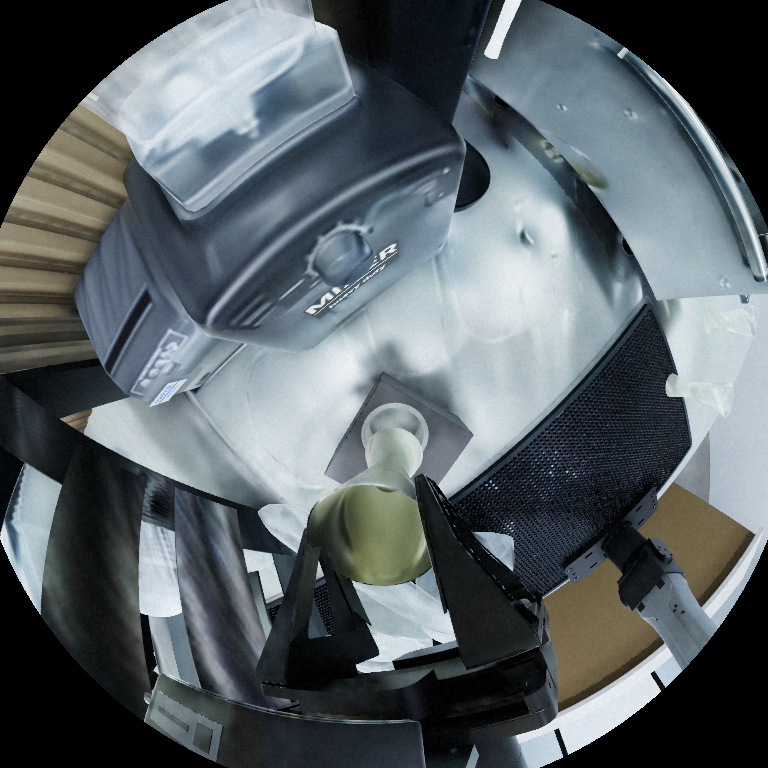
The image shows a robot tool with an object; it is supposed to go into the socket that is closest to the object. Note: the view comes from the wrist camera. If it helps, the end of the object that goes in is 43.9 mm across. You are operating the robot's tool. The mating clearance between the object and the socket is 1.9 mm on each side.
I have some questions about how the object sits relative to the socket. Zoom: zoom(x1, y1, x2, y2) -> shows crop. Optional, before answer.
zoom(290, 340, 510, 560)
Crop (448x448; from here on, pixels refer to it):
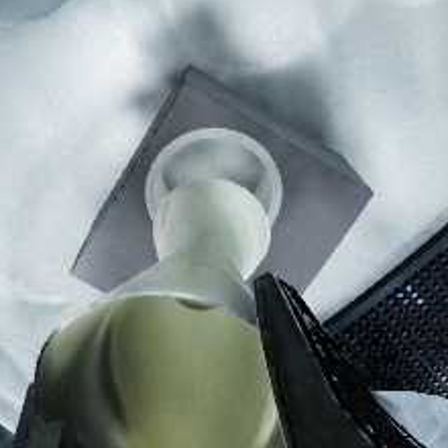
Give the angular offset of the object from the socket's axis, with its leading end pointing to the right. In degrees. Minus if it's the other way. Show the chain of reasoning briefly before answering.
Leading end at (211, 233)
50 mm back along its center line: (195, 301)
If it were straight, that would be at (213, 300)
The difference has a component of 18.7 px to the left
At about 3.42 px/mm, that's 18.7 / 3.42 = 5.5 mm
Its rear end leans asin(5.5 / 50) = 6° that way, so its leading end points to the right
So: 6
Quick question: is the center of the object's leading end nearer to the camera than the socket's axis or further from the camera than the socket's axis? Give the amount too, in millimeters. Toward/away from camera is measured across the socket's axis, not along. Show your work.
Leading end at (211, 233), socket at (213, 194)
Gap along the axis ≈ 23.2 mm
Pushed straight in, it lands at (210, 211)
Its miss has a component of 16.6 px further from the camera
Scale that way ≈ 2.28 px/mm
Offset = 16.6 / 2.28 = 7.3 mm
So: Further, 7.3 mm
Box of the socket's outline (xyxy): [155, 137, 272, 247]
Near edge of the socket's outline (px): (211, 137)
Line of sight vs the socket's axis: 20 degrees
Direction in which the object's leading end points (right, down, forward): [0.13, -0.17, 0.98]
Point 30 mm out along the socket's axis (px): (215, 222)
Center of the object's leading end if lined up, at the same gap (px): (215, 215)
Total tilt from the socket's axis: 6 degrees
